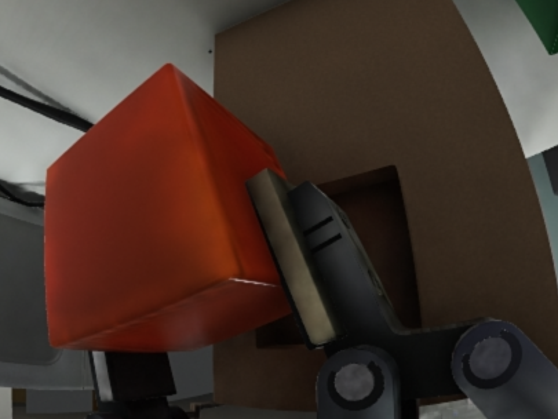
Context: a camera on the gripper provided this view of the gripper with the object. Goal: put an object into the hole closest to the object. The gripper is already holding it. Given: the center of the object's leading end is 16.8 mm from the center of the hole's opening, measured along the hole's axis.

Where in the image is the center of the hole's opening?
(327, 263)
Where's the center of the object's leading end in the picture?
(233, 250)
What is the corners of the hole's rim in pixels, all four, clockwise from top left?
(251, 200), (395, 163), (422, 336), (256, 349)
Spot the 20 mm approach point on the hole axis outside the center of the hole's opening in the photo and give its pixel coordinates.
(303, 257)
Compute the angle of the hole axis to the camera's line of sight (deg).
19 degrees
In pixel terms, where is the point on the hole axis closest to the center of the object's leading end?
(308, 258)
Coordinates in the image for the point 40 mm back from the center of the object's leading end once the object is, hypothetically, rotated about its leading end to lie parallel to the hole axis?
(134, 222)
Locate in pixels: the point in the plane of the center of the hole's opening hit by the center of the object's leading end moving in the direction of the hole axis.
(260, 257)
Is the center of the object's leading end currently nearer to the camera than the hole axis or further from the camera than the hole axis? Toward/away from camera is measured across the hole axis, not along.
Further
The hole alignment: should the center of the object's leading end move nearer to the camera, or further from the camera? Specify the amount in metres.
Nearer, 0.024 m
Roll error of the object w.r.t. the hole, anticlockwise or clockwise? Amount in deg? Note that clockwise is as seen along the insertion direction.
Anticlockwise, 20 degrees
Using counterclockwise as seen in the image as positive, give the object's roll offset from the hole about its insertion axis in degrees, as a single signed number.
20
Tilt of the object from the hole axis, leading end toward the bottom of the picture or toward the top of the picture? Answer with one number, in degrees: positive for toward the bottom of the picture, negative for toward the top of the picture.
1
